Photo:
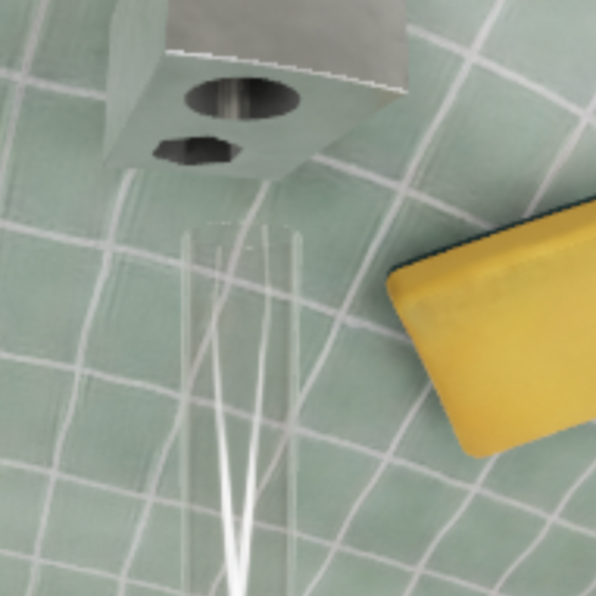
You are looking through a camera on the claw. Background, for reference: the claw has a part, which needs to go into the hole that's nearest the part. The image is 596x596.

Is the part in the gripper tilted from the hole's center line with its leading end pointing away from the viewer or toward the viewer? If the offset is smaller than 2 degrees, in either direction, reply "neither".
neither

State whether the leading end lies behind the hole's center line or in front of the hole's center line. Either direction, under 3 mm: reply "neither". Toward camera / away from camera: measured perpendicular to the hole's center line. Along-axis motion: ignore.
In front

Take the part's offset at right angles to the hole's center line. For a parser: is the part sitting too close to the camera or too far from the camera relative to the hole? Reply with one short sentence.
It is too close to the camera.

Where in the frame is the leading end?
(242, 234)

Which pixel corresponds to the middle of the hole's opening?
(242, 100)

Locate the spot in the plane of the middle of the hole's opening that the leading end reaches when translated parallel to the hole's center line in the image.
(244, 86)

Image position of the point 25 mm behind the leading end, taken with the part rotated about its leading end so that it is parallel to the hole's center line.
(240, 376)

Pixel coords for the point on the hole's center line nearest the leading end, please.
(240, 242)

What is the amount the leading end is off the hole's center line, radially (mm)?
6 mm
